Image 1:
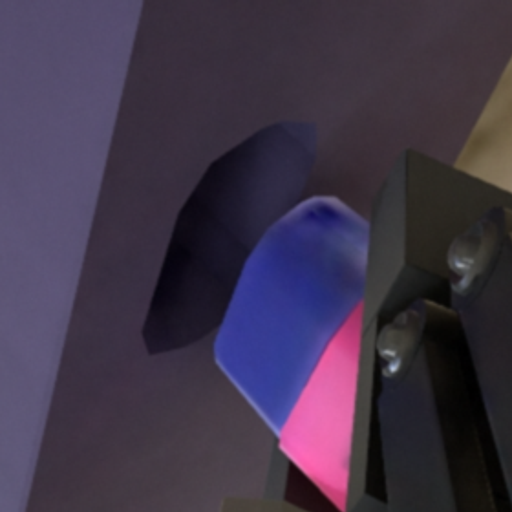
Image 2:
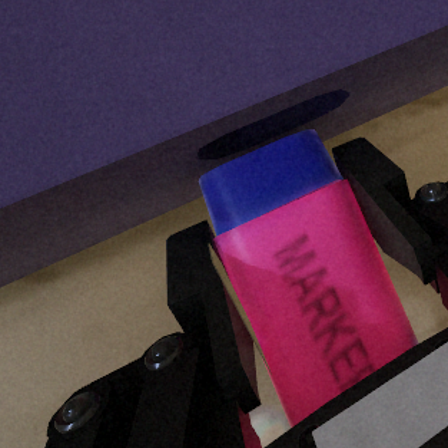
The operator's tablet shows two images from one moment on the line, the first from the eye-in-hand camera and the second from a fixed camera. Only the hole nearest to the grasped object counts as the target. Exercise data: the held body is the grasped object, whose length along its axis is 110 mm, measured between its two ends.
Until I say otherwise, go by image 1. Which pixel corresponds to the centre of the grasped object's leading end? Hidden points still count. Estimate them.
x=273, y=282
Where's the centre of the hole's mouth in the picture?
x=229, y=244
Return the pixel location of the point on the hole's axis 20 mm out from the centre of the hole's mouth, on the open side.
x=377, y=390
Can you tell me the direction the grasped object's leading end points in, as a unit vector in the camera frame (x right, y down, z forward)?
[-0.68, -0.66, 0.32]
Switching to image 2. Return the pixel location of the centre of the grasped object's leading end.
x=259, y=155
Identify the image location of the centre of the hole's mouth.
x=277, y=125
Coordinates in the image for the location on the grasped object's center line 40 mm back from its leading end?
x=347, y=348
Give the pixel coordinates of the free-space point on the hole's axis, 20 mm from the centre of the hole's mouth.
x=322, y=222
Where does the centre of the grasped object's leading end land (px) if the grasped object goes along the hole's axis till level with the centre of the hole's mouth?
x=253, y=142
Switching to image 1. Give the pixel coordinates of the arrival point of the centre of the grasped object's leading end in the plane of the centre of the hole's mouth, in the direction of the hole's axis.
x=255, y=264
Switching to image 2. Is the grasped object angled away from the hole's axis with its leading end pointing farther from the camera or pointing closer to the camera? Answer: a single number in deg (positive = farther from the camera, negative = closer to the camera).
0
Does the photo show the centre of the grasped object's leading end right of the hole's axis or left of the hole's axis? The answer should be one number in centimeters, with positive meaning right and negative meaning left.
-0.5
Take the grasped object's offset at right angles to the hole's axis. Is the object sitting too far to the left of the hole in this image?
Yes
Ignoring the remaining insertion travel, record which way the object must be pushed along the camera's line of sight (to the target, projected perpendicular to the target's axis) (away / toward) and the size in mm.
Toward, 6 mm
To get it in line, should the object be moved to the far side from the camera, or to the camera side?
To the camera side, 6 mm.
